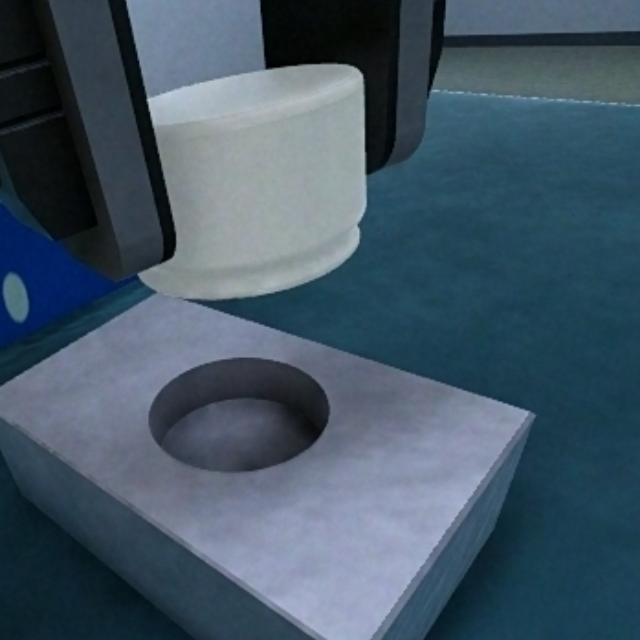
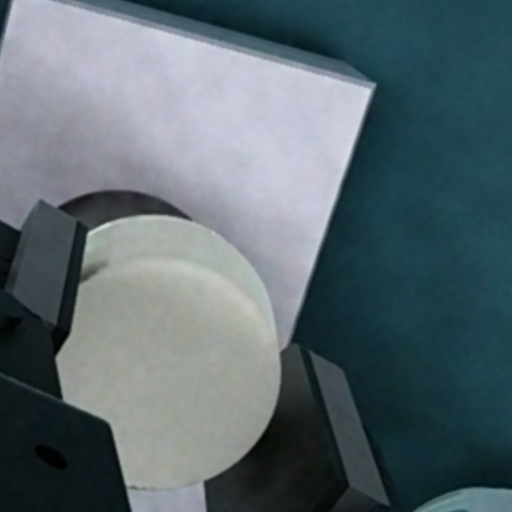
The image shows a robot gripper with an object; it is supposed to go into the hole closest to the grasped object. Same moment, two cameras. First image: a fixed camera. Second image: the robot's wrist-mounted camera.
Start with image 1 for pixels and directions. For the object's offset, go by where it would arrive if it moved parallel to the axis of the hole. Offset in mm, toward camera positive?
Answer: 7 mm
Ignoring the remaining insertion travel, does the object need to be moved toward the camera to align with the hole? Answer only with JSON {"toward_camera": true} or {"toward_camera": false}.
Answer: {"toward_camera": false}
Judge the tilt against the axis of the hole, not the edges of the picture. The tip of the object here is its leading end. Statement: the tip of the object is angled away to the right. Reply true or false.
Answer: true
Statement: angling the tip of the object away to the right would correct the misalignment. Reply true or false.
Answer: false
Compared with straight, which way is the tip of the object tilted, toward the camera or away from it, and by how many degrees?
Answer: Toward the camera, 2°
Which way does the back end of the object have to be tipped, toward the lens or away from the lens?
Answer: Toward the lens
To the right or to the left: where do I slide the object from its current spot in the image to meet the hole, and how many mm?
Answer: To the left, 3 mm
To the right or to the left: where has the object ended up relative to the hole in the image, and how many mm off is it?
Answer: To the right, 3 mm
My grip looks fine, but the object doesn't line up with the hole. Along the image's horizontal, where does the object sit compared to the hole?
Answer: To the right of it.
